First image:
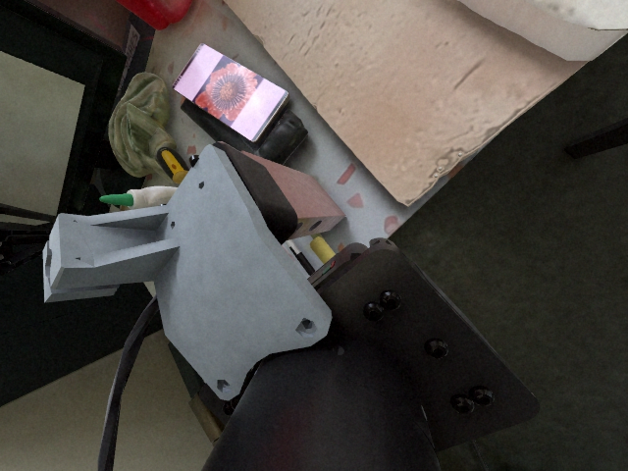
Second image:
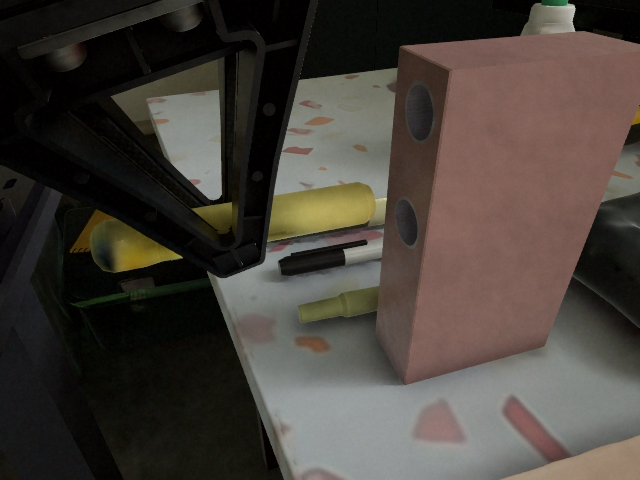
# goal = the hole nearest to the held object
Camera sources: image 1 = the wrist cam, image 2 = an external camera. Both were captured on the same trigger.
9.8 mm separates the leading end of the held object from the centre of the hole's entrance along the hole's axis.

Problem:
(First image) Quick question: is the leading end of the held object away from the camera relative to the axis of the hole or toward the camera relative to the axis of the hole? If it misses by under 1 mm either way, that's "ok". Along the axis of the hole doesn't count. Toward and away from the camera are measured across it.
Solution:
toward
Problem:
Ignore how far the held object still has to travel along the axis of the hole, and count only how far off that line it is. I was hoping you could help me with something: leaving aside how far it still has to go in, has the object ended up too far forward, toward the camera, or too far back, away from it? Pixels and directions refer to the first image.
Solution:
forward
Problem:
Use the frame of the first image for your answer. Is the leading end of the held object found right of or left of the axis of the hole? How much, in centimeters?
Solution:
left, 0.82 cm
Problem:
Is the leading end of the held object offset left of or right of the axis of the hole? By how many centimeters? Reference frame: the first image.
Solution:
left, 0.82 cm
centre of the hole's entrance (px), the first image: (315, 225)
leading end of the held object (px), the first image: (314, 240)
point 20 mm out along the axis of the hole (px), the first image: (329, 243)
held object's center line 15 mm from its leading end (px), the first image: (325, 254)
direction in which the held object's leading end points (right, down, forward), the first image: [-0.62, -0.76, 0.21]
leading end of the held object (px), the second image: (369, 201)
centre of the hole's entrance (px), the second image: (406, 222)
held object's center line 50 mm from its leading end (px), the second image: (203, 230)
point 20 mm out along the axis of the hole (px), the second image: (344, 234)
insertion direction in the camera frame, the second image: [0.95, -0.18, 0.24]
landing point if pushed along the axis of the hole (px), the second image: (398, 196)
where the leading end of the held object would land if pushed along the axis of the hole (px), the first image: (307, 231)
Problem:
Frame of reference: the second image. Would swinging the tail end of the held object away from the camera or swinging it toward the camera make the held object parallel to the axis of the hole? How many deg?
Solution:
away, 1 degree
